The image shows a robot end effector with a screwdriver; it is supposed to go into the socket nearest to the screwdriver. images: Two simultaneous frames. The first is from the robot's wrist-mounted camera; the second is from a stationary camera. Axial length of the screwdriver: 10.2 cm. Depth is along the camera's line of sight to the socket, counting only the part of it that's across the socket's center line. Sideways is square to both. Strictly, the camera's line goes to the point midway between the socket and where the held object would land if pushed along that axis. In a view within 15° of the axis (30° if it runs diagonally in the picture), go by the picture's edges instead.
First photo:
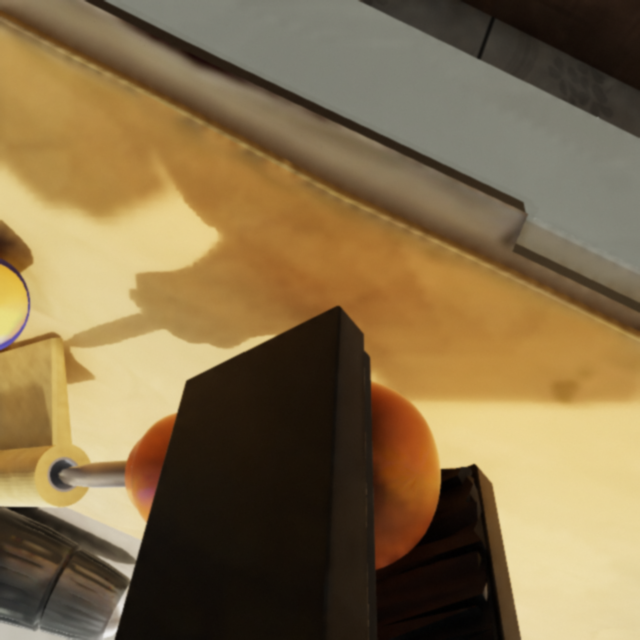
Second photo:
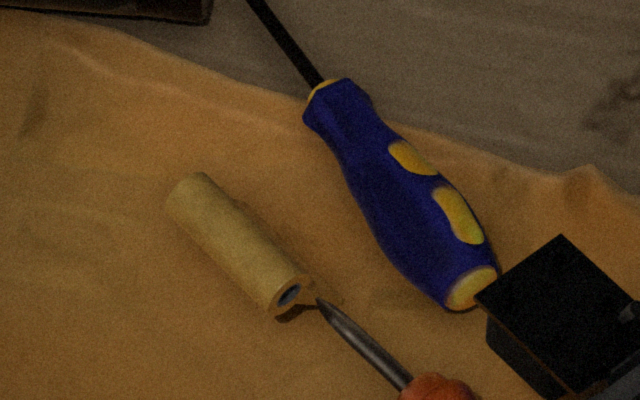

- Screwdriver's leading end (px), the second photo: x=316, y=298
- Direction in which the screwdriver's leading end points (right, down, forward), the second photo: [-0.65, -0.63, 0.42]
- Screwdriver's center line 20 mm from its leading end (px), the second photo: x=364, y=345
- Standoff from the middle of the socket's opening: 6.9 mm
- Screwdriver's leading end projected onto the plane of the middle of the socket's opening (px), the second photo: x=300, y=281
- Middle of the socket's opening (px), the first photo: x=64, y=474
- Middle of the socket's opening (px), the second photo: x=288, y=295
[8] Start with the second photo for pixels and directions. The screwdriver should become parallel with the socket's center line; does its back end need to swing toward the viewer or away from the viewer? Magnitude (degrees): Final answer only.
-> 1 degree away
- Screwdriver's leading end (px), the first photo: x=60, y=475
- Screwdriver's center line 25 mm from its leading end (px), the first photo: x=118, y=474
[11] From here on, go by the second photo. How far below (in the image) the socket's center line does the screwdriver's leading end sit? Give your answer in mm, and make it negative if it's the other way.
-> -4.8
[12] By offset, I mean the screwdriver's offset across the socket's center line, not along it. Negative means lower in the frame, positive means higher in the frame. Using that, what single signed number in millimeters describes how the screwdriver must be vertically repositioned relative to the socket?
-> -4.8 mm
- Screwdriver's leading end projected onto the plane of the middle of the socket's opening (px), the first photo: x=45, y=475
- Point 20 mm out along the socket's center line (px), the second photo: x=336, y=342
